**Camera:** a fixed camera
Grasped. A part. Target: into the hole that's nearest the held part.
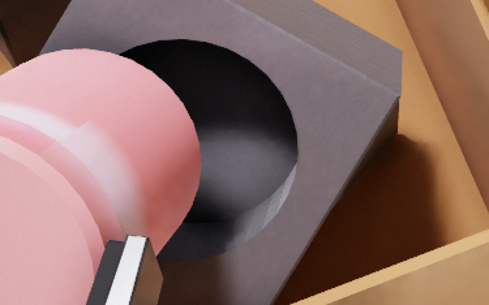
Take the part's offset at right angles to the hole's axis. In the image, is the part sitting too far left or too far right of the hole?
Left
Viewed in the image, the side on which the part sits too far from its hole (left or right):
Left
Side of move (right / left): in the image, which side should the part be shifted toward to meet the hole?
Right
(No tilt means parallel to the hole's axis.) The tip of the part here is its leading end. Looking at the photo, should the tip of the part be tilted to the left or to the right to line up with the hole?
To the left.
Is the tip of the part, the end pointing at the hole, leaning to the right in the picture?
Yes
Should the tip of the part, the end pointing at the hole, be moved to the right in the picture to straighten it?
No
